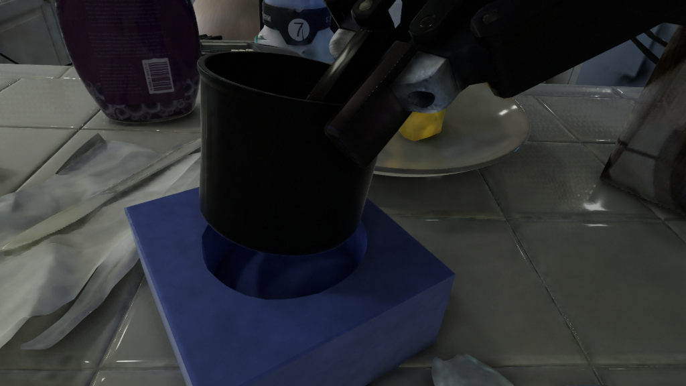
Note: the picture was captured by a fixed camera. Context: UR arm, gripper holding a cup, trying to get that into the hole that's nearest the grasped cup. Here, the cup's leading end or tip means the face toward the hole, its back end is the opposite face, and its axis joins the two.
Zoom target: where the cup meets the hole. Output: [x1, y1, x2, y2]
[100, 50, 430, 380]
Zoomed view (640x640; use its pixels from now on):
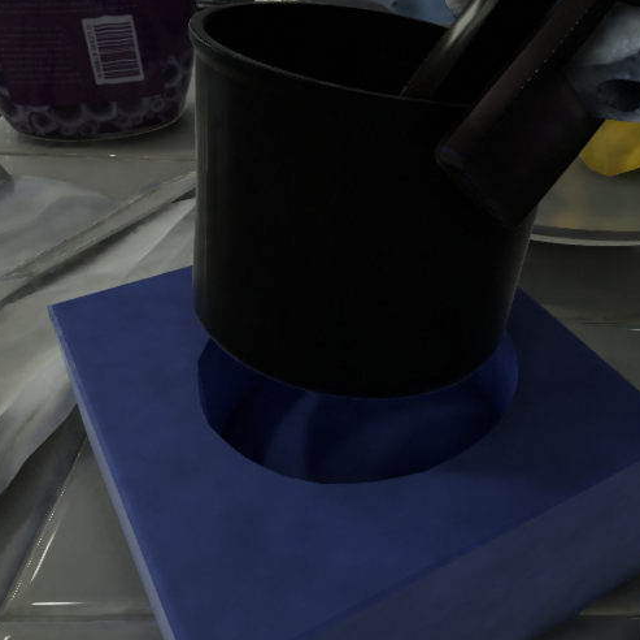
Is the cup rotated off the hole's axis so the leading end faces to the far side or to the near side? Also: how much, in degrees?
near side, 7°
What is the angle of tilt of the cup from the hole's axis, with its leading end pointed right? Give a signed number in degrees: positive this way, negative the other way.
-10
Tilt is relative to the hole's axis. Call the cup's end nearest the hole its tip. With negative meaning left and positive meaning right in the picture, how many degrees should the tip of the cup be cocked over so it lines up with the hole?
10°
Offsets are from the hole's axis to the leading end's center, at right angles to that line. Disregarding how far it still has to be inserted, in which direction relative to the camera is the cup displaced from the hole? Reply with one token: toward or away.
away
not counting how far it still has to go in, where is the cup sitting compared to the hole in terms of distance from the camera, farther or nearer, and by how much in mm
farther, 5.1 mm
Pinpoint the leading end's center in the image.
[348, 316]
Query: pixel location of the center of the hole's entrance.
[359, 359]
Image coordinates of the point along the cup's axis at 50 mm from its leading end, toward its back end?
[383, 107]
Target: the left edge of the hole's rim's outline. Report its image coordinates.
[193, 369]
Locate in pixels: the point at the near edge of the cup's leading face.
[355, 405]
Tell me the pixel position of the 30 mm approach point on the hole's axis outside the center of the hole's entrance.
[354, 251]
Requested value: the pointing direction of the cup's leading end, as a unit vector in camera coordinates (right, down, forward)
[-0.21, 0.88, 0.44]
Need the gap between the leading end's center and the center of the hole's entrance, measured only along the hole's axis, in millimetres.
8.9 mm
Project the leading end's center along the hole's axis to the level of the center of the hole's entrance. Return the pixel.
[349, 345]
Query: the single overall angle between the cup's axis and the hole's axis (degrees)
13°
